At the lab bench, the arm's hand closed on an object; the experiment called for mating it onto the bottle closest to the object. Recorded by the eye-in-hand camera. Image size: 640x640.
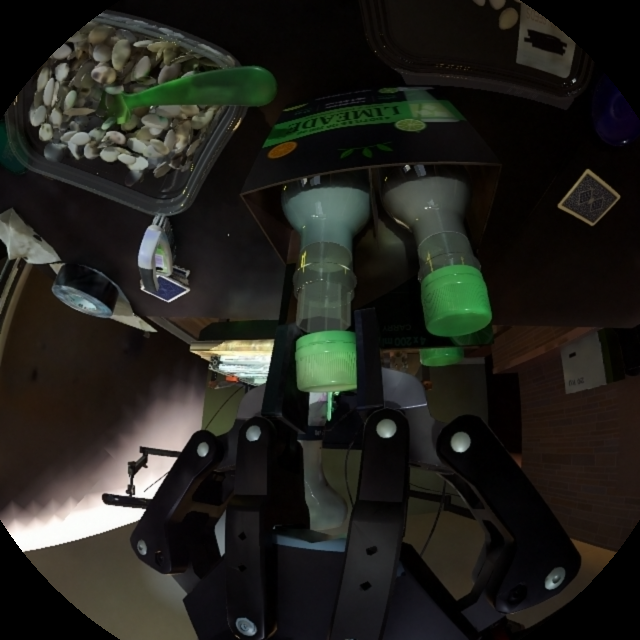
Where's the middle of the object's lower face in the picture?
(329, 341)
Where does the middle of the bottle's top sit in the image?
(322, 325)
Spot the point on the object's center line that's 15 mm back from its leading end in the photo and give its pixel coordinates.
(332, 381)
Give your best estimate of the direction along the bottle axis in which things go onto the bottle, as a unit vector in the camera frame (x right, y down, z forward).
[0.05, -0.92, 0.38]
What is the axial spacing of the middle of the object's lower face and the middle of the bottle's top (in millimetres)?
5.6 mm
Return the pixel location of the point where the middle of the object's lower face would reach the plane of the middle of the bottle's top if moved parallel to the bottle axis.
(330, 327)
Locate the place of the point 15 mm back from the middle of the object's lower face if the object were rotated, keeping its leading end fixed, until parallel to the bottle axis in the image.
(327, 381)
